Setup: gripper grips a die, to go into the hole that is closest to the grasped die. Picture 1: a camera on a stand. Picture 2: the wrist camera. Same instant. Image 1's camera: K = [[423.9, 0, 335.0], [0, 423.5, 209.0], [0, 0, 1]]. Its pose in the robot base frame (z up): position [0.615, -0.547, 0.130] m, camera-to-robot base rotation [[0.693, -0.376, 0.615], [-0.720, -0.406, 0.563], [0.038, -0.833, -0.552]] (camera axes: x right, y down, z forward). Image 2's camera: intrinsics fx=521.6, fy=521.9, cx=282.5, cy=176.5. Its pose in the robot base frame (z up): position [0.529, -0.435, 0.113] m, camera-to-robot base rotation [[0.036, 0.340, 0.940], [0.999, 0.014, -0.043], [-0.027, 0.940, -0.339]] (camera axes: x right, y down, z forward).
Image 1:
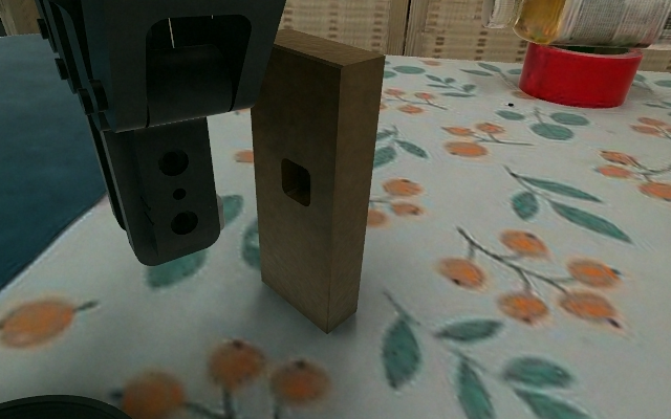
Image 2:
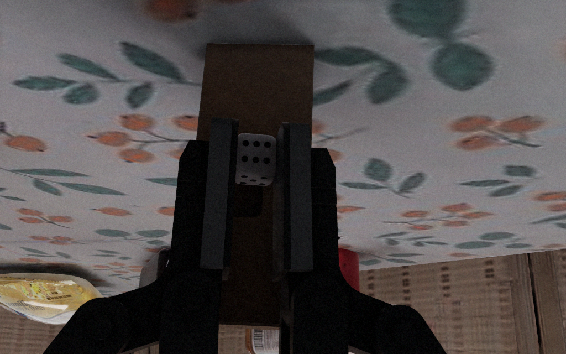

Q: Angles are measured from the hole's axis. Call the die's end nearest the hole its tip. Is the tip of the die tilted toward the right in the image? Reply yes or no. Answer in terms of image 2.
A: no
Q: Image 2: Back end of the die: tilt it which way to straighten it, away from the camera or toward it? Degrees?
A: Away from the camera, 3.3°
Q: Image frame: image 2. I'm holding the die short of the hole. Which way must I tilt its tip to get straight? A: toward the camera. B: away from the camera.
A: A
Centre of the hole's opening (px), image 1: (295, 182)
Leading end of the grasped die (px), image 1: (218, 205)
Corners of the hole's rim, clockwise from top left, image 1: (281, 155), (311, 171), (310, 209), (281, 192)
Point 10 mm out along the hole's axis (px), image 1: (271, 193)
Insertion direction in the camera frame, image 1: [0.69, -0.38, 0.61]
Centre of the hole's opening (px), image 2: (241, 196)
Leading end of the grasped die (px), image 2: (252, 167)
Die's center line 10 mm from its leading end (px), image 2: (255, 154)
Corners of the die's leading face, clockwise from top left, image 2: (234, 147), (273, 150), (271, 188), (231, 185)
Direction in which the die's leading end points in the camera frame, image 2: [-0.13, 0.33, 0.93]
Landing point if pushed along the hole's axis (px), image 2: (259, 194)
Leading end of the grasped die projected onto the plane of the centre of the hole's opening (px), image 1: (283, 177)
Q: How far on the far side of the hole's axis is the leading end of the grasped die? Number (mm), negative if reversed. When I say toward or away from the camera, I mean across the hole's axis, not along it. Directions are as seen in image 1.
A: 5.2
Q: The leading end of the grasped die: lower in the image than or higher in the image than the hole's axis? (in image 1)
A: Higher
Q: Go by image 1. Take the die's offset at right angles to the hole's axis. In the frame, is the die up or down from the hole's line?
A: It's up from the line in the frame.
